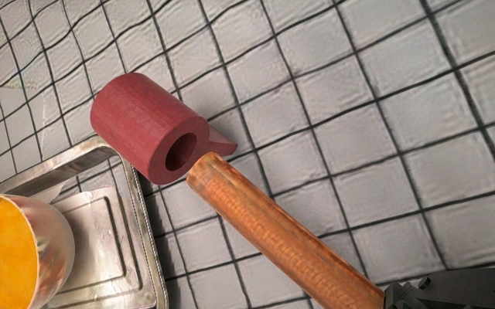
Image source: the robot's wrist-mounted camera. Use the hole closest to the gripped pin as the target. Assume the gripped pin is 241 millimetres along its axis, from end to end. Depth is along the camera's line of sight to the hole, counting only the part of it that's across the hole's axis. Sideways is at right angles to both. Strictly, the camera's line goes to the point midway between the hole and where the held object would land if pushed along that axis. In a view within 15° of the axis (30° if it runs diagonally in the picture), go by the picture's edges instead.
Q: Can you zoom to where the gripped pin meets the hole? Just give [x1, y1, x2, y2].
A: [120, 100, 310, 290]
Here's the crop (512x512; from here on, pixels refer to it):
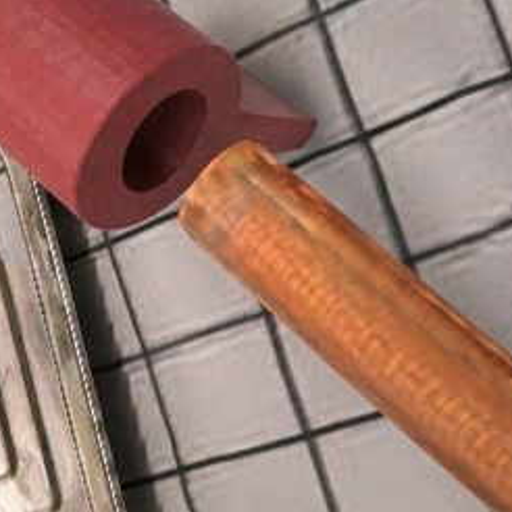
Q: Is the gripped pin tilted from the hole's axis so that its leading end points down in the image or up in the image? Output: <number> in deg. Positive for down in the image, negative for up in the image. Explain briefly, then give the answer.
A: Leading end at (214, 182)
50 mm back along its center line: (391, 334)
If it were straight, that would be at (392, 327)
The difference has a component of 6.3 px down in the image
At about 5.04 px/mm, that's 6.3 / 5.04 = 1.2 mm
Its tail end leans asin(1.2 / 50) = 1° that way, so its leading end points up in the image
So: -1
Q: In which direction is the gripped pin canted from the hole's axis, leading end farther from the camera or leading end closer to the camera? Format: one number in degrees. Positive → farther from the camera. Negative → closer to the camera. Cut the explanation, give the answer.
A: -6
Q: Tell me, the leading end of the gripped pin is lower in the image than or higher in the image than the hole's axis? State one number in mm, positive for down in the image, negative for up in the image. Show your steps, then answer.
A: Leading end at (214, 182), hole at (165, 142)
Gap along the axis ≈ 15.5 mm
Pushed straight in, it lands at (165, 142)
Its miss has a component of 0.6 px down in the image
Scale that way ≈ 4.52 px/mm
Offset = 0.6 / 4.52 = 0.1 mm
So: 0.1
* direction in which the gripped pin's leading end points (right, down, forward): [-0.76, -0.61, 0.25]
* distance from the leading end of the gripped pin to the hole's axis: 0.1 mm
